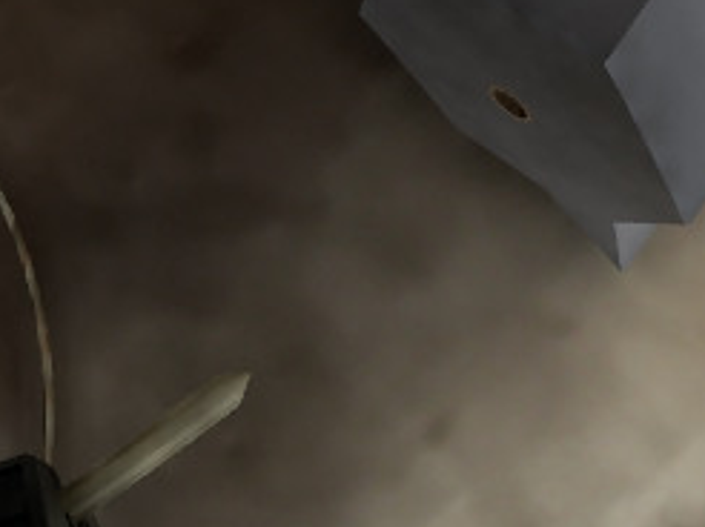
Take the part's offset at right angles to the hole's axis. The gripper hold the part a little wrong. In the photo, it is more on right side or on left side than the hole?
Left side

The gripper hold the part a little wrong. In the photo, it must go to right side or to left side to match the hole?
Right side

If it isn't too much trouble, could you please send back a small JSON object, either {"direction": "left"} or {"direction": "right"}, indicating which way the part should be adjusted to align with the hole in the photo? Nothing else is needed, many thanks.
{"direction": "right"}

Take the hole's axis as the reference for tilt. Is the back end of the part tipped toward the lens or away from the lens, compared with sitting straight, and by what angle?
Toward the lens, 11°

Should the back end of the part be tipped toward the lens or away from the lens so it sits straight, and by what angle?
Away from the lens, 11°

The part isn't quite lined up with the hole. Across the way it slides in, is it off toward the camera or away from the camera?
toward

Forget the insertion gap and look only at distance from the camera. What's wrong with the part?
Too close to the camera.

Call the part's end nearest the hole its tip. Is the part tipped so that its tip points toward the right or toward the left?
Its tip points toward the right.
